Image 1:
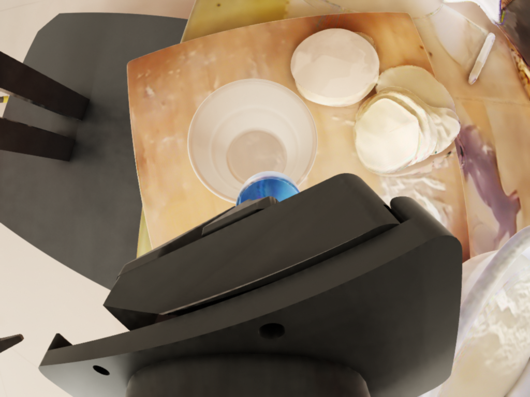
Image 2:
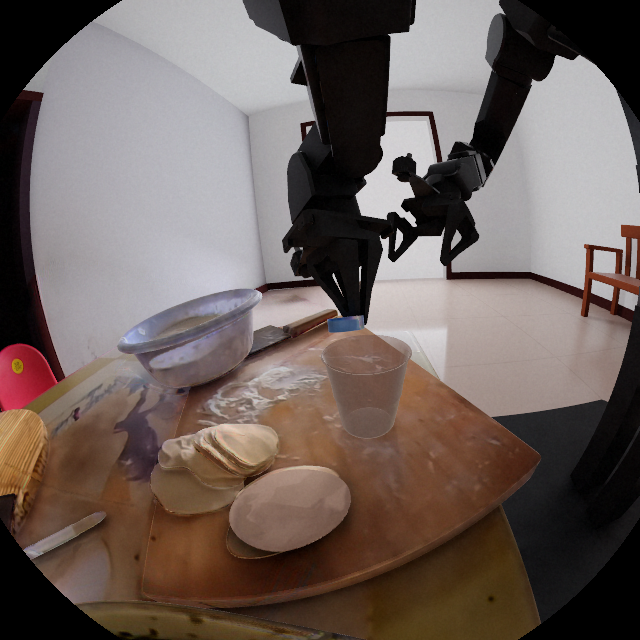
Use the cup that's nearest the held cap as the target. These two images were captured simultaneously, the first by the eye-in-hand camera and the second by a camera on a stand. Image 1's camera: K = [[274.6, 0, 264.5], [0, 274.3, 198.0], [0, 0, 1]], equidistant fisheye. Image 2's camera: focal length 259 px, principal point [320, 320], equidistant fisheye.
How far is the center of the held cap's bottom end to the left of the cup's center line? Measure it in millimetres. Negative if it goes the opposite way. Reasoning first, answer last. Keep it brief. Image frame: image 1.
Lower end at [269, 201], cup at [251, 138]
Gap along the axis ≈ 6.8 mm
Pushed straight in, it lands at [269, 201]
Its miss has a component of 18.4 px to the right
Scale that way ≈ 1.82 px/mm
Offset = 18.4 / 1.82 = 10.1 mm
Answer: -10.1
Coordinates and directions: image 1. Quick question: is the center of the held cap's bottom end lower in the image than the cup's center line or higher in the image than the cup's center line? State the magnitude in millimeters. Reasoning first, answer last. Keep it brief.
Lower end at [269, 201], cup at [251, 138]
Gap along the axis ≈ 6.8 mm
Pushed straight in, it lands at [269, 201]
Its miss has a component of 63.0 px toward the bottom of the picture
Scale that way ≈ 1.8 px/mm
Offset = 63.0 / 1.8 = 35.0 mm
Answer: 35.0 mm lower
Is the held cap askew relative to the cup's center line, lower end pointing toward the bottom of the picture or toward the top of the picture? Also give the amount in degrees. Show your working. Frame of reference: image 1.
Lower end at [269, 201]
10 mm back along its center line: [270, 208]
If it were straight, that would be at [270, 202]
The difference has a component of 6.0 px toward the bottom of the picture
At about 2.05 px/mm, that's 6.0 / 2.05 = 2.9 mm
Its upper end leans asin(2.9 / 10) = 17° that way, so its lower end points toward the top of the picture
Answer: 17° up
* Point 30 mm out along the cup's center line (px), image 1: [247, 125]
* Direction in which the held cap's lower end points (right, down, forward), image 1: [0.02, -0.30, 0.95]
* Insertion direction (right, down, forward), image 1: [0.01, -0.01, 1.00]
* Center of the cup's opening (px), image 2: [366, 351]
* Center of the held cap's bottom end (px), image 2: [346, 330]
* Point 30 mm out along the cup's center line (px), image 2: [364, 315]
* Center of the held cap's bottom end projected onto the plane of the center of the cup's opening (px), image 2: [347, 337]
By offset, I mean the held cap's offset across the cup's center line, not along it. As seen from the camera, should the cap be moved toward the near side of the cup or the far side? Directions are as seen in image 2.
near
